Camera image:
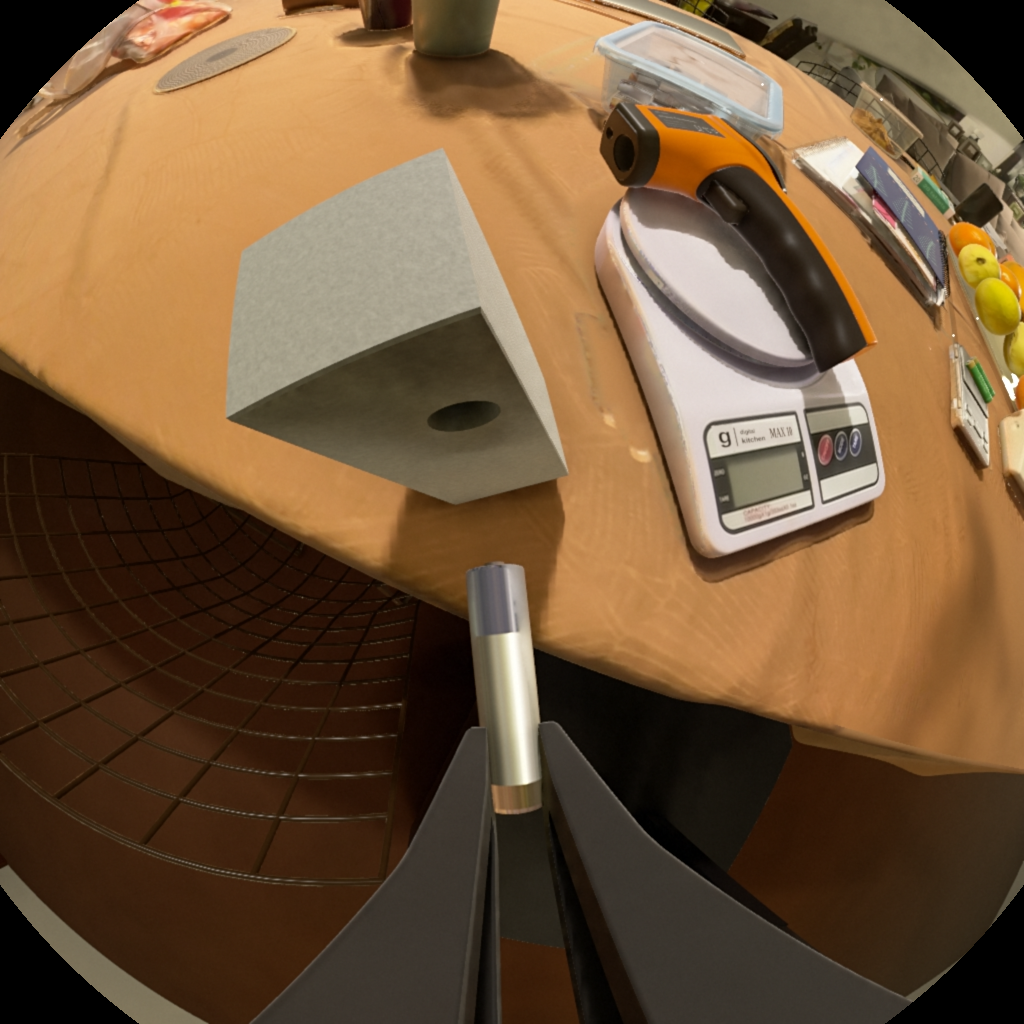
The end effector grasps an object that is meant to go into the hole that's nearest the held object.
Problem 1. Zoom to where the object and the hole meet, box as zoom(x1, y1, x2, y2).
zoom(210, 280, 710, 780)
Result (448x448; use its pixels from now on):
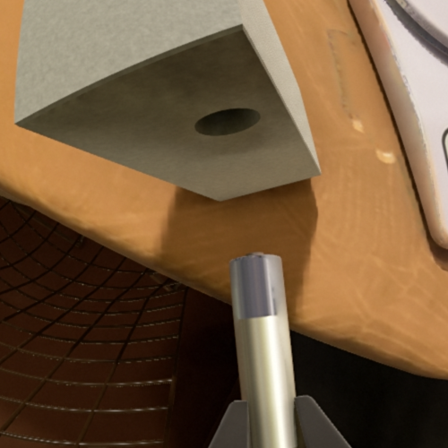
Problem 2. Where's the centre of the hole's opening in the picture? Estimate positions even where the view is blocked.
[227, 122]
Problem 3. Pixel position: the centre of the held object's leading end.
[254, 253]
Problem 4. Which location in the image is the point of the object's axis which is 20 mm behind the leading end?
[264, 354]
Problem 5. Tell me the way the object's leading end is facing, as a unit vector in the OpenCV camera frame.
[-0.10, -0.95, 0.29]
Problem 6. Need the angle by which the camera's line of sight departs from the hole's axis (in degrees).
67
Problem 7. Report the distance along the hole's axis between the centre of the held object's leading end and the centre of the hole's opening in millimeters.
28 mm
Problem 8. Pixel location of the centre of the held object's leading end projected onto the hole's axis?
[254, 253]
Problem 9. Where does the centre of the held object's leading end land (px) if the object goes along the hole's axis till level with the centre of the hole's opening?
[227, 123]
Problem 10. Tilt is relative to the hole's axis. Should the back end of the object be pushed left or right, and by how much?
Right, 7°
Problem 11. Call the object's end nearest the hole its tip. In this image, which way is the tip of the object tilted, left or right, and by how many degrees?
Right, 7 degrees
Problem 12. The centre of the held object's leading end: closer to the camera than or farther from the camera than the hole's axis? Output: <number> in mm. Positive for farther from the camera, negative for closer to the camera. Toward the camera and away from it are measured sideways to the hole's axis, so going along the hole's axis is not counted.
0
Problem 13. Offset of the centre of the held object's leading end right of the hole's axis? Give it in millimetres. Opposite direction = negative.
0
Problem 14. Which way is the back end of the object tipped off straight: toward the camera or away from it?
The back end is tipped toward the camera.
